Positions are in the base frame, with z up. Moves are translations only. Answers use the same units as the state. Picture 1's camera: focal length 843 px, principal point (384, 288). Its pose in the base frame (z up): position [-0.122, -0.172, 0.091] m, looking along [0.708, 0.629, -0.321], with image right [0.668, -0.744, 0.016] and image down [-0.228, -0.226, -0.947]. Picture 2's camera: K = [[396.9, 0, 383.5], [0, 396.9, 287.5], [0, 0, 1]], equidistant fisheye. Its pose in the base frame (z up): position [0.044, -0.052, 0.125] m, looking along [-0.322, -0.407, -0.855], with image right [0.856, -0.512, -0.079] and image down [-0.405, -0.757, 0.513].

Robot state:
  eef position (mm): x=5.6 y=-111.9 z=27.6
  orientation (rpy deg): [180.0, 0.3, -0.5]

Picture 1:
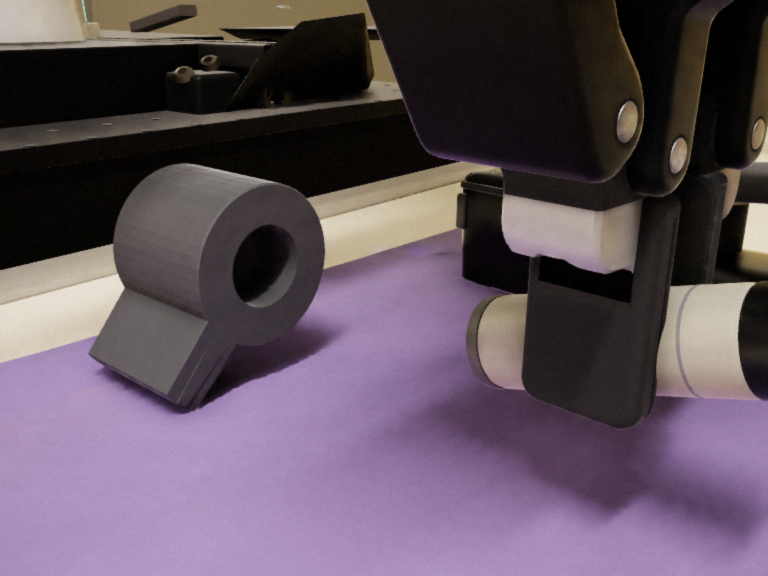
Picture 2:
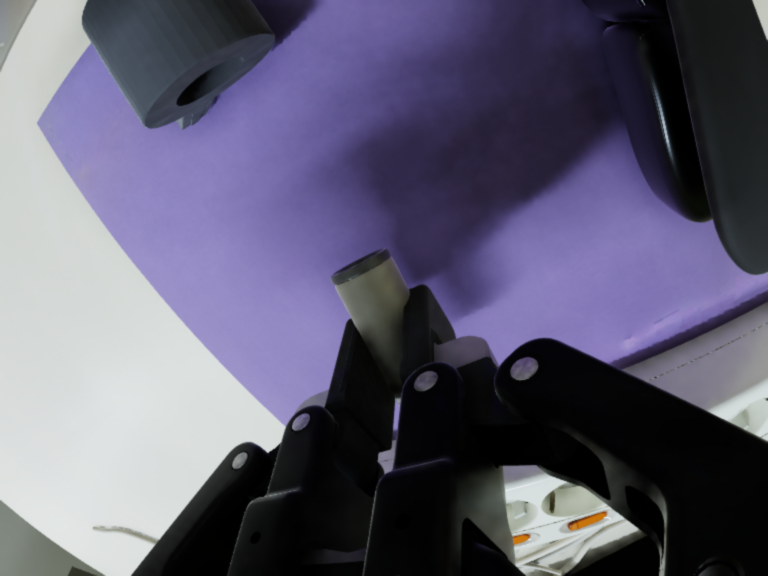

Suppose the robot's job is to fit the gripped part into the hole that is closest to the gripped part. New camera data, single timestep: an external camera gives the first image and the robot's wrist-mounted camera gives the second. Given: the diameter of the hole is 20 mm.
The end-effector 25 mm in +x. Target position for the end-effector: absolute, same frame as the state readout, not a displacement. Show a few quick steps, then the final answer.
Now at x=5.6 y=-111.9 z=27.6
Move by x=25.0 y=0.0 z=0.0
x: 5.6 + 25.0 = 30.6
y: -111.9 + 0.0 = -111.9
z: 27.6 + 0.0 = 27.6
Final answer: x=30.6 y=-111.9 z=27.6
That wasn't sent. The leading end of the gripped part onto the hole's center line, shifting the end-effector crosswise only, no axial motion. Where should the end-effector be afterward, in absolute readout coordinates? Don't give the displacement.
x=1.0 y=-111.9 z=30.3
